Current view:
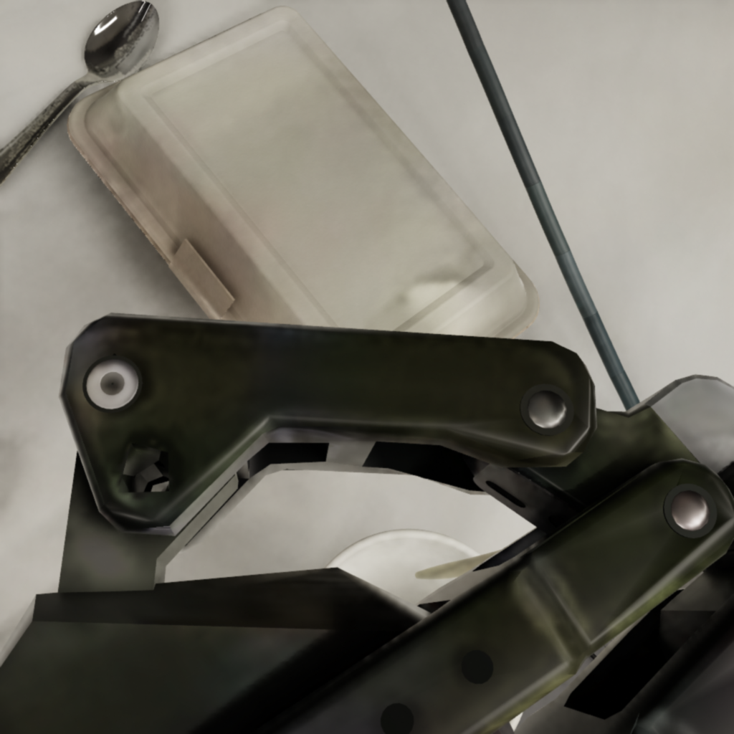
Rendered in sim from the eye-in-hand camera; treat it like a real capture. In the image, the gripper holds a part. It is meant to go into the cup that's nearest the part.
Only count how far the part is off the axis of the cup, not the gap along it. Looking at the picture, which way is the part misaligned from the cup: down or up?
Up
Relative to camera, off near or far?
Far
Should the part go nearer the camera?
Yes
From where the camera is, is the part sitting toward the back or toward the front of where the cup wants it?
back
